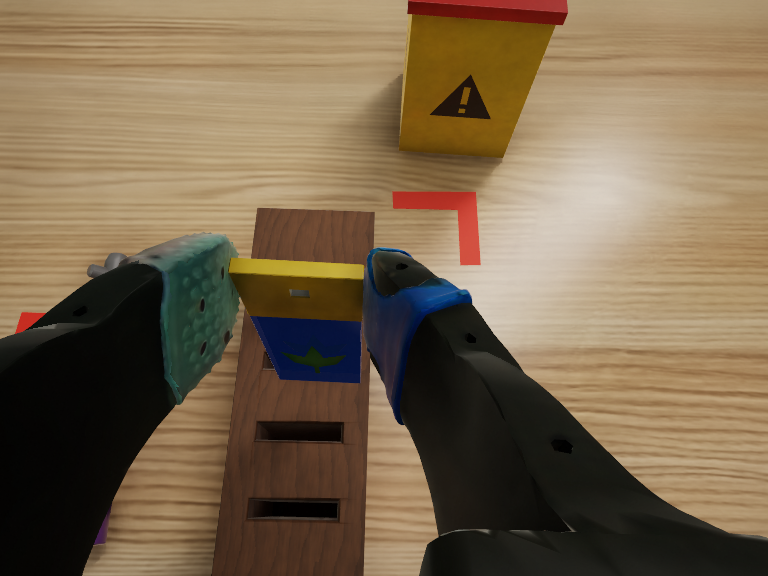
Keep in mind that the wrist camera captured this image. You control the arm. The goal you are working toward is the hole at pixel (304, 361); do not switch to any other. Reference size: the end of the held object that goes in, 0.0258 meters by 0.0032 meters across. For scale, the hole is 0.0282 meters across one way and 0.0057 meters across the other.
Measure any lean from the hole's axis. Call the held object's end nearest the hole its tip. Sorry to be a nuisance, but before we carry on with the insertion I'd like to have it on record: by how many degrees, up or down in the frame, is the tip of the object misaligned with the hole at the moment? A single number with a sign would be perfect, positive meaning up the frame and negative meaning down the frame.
-3.0°
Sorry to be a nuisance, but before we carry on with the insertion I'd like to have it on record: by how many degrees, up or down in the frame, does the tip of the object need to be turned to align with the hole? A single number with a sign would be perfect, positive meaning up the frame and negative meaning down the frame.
+3.0°
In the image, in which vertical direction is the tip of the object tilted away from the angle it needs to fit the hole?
Down
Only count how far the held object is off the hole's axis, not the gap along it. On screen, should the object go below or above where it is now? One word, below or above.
above
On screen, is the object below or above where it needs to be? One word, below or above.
below
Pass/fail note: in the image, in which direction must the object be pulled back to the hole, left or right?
Left
